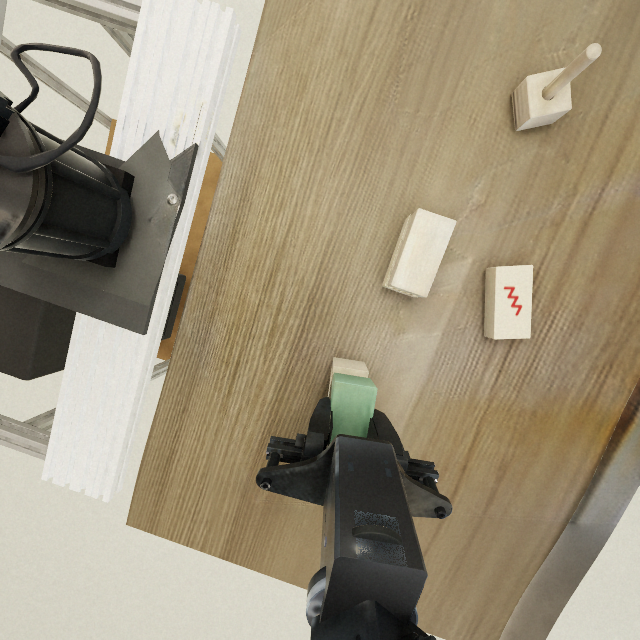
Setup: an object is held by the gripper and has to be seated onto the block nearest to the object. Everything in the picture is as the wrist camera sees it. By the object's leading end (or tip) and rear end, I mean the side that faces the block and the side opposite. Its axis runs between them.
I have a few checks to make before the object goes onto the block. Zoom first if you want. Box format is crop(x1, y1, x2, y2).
crop(270, 330, 420, 480)
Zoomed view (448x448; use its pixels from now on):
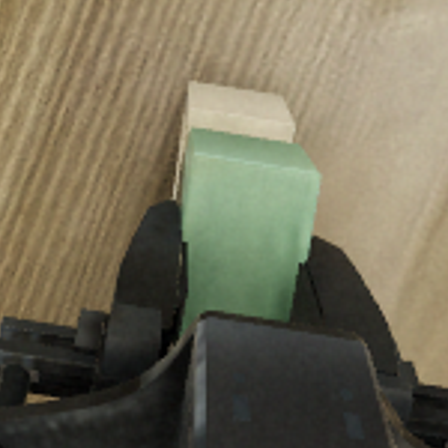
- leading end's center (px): x=227, y=243
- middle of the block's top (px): x=224, y=222
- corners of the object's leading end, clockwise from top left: x=190, y=125, x=301, y=143, x=264, y=360, x=155, y=342
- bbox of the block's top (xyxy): [154, 106, 297, 334]
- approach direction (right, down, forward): [0.05, -0.12, 0.99]
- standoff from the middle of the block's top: 3.8 mm
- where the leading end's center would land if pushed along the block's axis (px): x=226, y=236
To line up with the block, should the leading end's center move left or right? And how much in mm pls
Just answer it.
left, 0.3 mm
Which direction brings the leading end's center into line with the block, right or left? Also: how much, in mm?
left, 0.3 mm
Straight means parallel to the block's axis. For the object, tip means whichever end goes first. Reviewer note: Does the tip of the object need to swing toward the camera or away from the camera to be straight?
The tip needs to swing 5° toward the camera.
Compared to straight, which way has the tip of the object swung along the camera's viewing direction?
Away from the camera
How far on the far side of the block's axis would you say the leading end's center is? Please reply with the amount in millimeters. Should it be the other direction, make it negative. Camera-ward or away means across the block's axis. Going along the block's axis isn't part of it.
+4.2
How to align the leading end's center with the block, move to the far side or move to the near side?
near side
